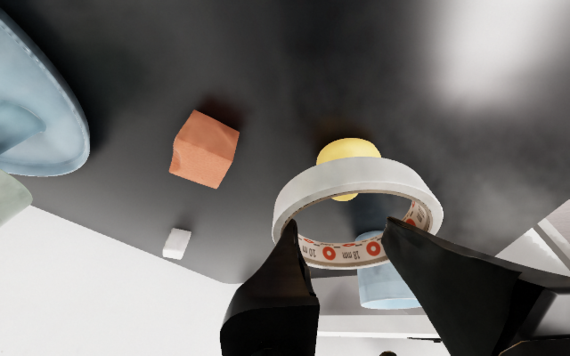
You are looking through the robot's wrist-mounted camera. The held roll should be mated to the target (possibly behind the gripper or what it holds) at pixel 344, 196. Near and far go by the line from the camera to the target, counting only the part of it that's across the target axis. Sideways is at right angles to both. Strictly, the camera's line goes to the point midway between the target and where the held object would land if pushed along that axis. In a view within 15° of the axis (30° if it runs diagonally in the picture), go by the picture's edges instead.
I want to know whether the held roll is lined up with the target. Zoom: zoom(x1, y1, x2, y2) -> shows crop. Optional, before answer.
zoom(220, 110, 440, 330)
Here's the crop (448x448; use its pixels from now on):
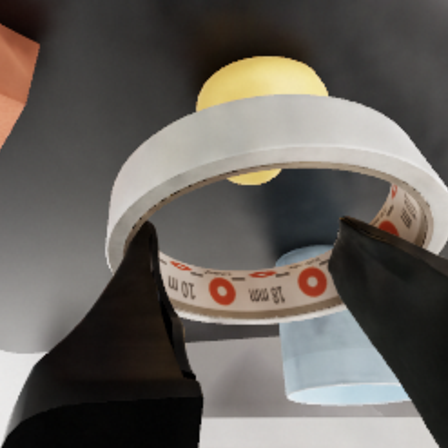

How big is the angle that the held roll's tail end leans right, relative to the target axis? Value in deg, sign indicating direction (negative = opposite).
1.4

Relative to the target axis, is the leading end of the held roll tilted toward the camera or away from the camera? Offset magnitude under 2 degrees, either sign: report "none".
Away

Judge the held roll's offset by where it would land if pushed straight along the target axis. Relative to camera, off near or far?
Near

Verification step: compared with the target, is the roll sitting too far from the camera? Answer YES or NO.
NO

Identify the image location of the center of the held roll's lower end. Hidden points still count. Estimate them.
(253,208)

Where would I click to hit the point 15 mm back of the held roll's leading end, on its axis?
(264,251)

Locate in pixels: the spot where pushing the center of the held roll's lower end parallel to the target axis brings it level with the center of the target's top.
(245,171)

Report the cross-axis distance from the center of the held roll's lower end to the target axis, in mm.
4.3 mm
